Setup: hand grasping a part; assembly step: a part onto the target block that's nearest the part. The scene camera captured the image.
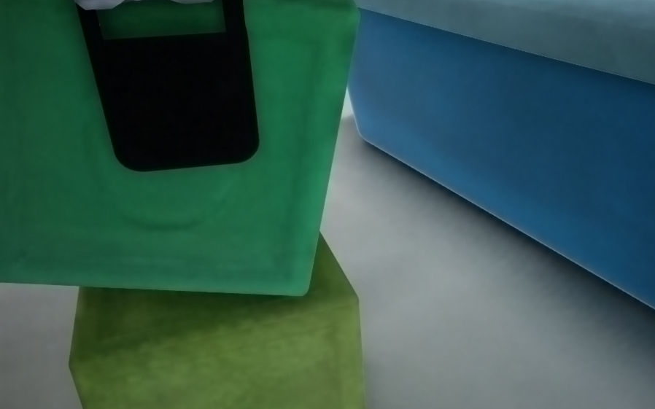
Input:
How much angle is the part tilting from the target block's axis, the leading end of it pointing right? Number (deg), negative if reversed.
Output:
-12

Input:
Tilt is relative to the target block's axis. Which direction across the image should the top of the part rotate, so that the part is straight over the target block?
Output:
Left

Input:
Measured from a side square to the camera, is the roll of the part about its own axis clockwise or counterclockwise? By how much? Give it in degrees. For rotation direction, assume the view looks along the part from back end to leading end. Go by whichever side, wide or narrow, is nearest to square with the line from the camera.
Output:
clockwise, 5°

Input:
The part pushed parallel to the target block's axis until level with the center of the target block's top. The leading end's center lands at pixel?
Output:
(183, 262)

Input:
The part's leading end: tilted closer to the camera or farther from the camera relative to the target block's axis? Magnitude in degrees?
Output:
farther, 8°

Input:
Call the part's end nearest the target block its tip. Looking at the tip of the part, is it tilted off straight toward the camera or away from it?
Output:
Away

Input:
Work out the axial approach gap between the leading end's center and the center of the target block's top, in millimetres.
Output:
12.2 mm

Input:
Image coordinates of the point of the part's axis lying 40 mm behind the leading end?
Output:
(179, 26)

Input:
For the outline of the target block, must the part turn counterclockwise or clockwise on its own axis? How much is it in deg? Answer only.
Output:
counterclockwise, 10°

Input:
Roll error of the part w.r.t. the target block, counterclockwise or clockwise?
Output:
clockwise

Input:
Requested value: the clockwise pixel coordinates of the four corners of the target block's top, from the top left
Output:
(84, 229), (299, 191), (361, 296), (65, 364)

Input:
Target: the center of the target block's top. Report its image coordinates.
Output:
(207, 259)

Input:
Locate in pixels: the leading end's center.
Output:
(172, 213)
